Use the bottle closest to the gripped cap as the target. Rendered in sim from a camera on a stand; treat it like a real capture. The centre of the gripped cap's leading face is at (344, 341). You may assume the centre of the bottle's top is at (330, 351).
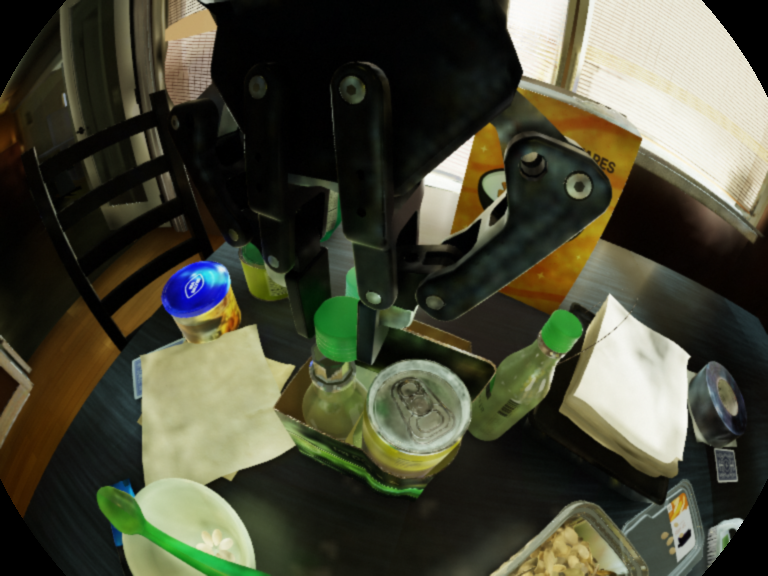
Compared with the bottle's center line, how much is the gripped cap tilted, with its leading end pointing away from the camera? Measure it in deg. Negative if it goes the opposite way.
0
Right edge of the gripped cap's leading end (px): (371, 339)
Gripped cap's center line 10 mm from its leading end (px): (343, 327)
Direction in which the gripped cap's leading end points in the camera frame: [-0.08, 0.73, 0.68]
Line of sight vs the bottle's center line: 34°
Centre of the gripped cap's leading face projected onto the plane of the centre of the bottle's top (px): (344, 352)
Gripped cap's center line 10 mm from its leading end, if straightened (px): (343, 327)
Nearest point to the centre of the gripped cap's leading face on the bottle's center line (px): (329, 340)
